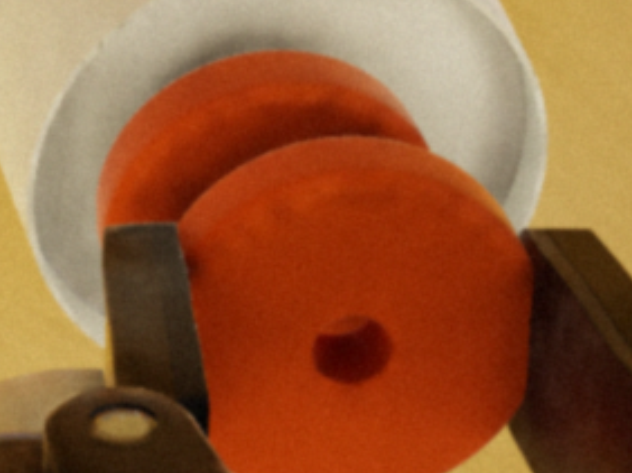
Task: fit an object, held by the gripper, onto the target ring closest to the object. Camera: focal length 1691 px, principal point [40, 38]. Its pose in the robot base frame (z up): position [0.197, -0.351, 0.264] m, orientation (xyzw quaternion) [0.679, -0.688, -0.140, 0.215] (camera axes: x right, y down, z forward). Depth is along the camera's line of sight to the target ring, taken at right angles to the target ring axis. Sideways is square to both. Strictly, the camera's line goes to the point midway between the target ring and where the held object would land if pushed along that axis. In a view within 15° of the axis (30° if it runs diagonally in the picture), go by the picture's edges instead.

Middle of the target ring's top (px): [278, 241]
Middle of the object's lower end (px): [334, 295]
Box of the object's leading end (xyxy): [150, 130, 520, 446]
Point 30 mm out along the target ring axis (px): [353, 433]
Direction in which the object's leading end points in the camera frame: [-0.01, -0.40, 0.92]
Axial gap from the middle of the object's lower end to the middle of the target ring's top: 11.9 mm
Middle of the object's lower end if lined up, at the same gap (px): [305, 310]
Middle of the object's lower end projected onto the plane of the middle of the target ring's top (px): [306, 226]

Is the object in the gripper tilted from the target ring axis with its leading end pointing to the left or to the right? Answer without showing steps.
Right

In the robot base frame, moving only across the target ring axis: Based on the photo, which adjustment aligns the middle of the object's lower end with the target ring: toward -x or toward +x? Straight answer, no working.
-x

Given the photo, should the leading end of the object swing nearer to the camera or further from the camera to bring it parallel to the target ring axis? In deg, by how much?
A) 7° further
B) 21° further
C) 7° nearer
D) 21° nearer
C

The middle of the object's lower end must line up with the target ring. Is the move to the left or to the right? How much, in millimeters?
3.3 mm left

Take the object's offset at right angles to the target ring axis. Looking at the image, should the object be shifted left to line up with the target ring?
Yes

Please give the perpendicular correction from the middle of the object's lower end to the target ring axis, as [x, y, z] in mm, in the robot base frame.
[-1.7, 2.8, 0.0]

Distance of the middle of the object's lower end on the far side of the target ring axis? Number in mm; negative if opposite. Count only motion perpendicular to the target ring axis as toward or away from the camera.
-0.5

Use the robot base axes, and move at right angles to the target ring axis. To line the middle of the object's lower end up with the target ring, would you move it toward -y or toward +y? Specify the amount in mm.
2.8 mm +y

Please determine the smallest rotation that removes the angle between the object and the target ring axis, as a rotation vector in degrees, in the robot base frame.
[5, -5, 0]

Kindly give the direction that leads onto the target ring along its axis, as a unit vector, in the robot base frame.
[0.00, 0.00, -1.00]
